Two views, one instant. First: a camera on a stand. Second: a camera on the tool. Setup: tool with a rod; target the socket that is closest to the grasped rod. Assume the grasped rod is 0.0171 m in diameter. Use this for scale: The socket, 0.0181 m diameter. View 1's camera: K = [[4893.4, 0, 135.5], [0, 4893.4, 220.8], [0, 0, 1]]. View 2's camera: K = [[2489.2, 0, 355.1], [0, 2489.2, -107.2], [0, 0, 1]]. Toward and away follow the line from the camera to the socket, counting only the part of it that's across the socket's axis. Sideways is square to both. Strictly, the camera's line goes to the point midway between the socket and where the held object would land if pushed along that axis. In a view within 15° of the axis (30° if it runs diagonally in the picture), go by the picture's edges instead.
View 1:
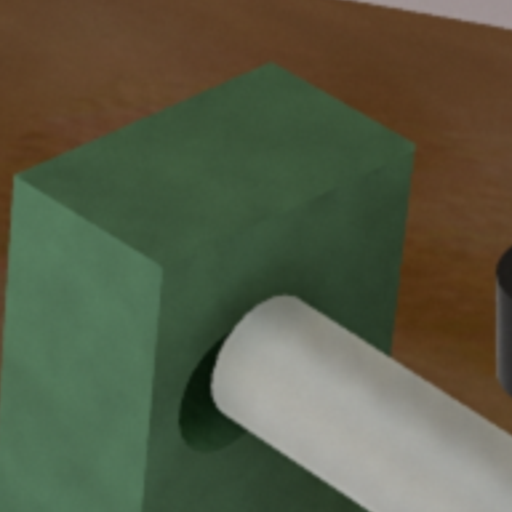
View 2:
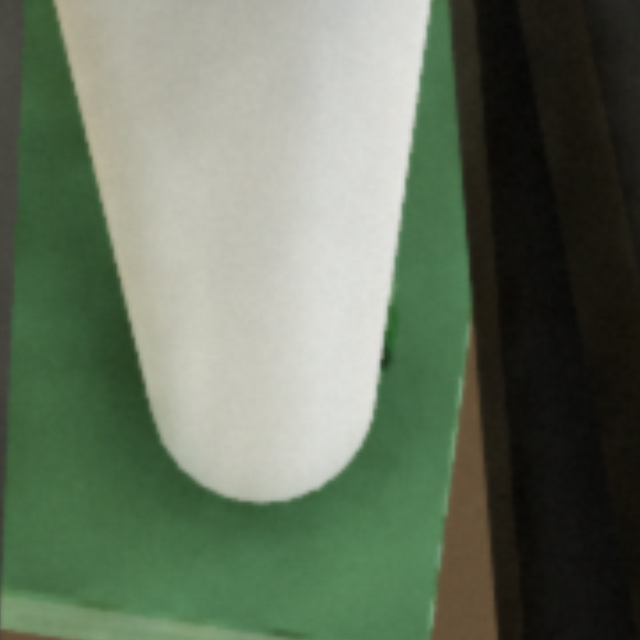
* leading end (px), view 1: (260, 356)
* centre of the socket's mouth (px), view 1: (230, 388)
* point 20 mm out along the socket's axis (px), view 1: (344, 459)
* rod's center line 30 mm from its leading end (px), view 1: (433, 469)
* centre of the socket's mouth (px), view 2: (283, 312)
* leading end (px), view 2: (263, 388)
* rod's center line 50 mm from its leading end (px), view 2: (254, 193)
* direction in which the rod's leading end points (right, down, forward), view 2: [-0.02, 0.41, 0.91]
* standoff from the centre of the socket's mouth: 4.2 mm
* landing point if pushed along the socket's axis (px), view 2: (264, 399)
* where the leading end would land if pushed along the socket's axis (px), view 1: (237, 341)

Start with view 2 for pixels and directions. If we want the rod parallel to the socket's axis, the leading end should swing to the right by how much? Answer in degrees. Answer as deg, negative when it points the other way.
1

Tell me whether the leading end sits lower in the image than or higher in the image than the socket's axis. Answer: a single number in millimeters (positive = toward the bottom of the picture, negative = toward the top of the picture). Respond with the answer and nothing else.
6.8

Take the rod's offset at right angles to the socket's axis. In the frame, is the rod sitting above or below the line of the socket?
Below

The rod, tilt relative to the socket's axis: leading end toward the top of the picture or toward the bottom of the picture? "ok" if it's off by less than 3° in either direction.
ok
